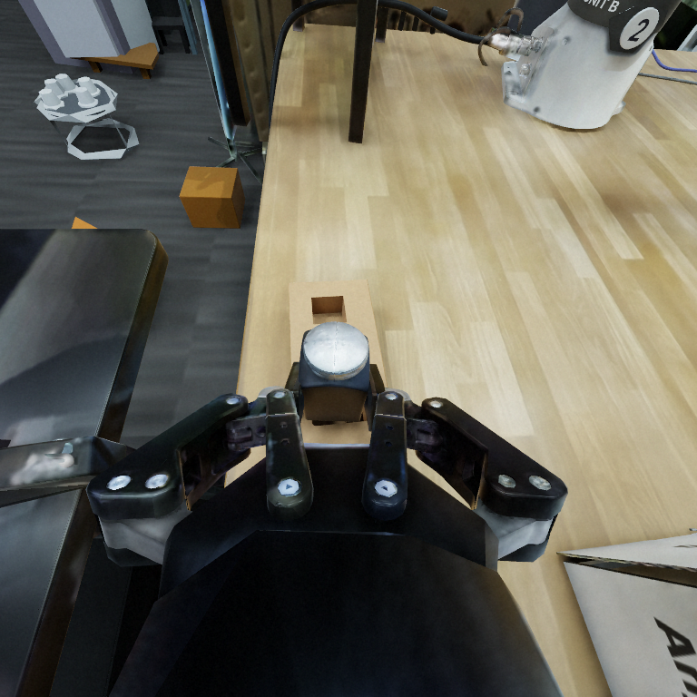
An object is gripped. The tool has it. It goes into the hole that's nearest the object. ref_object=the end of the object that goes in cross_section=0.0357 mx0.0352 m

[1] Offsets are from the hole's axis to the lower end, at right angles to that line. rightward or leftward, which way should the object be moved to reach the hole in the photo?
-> rightward

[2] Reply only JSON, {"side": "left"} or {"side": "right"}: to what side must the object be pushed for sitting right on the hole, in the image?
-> {"side": "right"}

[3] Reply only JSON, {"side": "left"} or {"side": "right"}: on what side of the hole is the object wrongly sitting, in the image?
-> {"side": "left"}

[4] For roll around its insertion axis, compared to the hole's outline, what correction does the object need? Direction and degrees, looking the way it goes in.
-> Counterclockwise 8°
